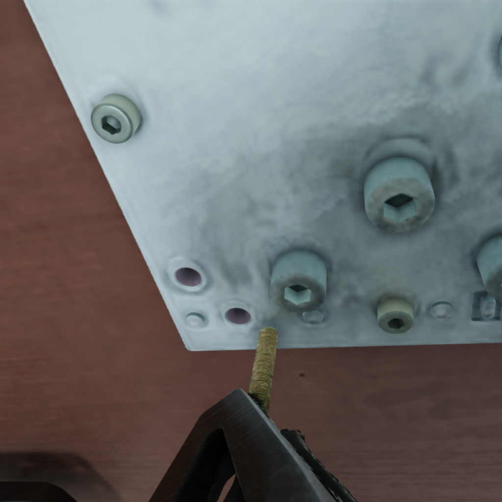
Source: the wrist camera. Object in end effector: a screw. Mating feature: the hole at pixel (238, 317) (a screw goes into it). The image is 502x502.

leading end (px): (268, 332)
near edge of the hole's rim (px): (239, 309)
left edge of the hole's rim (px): (225, 315)
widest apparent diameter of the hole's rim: 25 px
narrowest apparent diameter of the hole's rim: 16 px
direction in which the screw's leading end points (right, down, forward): [0.13, -0.48, 0.87]
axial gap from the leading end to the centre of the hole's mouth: 4 mm
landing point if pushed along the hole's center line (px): (270, 321)
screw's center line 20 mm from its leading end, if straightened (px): (259, 400)

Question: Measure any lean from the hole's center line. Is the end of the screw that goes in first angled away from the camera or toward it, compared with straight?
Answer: away

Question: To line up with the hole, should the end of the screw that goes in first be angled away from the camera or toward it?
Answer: toward

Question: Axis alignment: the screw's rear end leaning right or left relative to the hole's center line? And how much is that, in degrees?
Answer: left, 1 degree

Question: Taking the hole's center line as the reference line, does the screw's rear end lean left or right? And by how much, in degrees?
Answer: left, 1 degree
